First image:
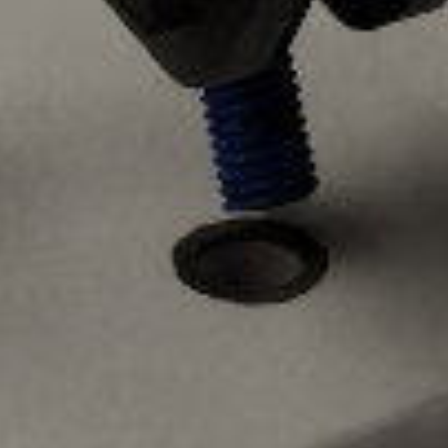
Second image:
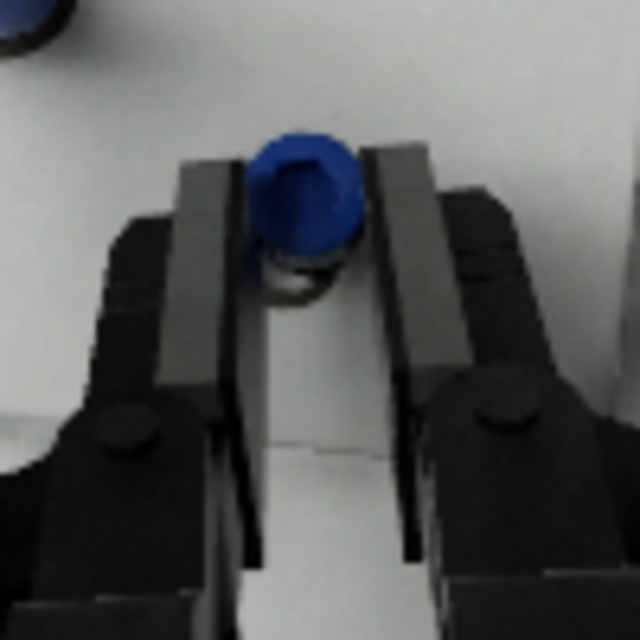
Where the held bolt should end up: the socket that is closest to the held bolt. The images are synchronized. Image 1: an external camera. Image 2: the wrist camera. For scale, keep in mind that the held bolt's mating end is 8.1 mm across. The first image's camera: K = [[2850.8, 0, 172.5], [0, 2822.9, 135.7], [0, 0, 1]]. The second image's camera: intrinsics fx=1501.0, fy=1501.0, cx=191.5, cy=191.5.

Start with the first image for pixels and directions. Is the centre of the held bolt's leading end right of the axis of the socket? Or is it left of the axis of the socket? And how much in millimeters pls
Right, 1.6 mm

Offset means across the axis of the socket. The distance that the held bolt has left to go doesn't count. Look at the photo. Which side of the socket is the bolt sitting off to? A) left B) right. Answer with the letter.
B

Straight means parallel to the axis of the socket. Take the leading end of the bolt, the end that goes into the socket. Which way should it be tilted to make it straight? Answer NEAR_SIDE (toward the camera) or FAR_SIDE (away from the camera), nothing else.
FAR_SIDE

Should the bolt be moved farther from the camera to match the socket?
No

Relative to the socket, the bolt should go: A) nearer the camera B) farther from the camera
A

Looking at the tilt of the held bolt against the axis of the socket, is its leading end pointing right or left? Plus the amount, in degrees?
Right, 12°

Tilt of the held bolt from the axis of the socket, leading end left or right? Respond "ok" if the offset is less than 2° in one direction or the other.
Right
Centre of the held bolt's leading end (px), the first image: (270, 198)
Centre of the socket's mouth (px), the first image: (250, 260)
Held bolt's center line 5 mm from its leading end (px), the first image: (259, 139)
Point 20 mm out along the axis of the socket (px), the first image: (252, 42)
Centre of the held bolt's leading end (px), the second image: (316, 246)
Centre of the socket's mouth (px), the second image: (287, 256)
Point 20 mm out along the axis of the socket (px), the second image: (267, 296)
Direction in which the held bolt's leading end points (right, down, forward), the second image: [0.12, 0.22, 0.97]
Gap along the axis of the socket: 3.4 mm
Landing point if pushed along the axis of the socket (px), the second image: (318, 240)
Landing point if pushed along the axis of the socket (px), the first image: (270, 234)

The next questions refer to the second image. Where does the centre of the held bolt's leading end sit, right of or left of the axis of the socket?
Right

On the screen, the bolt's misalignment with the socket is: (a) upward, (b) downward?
(a) upward

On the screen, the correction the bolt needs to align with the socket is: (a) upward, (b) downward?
(b) downward
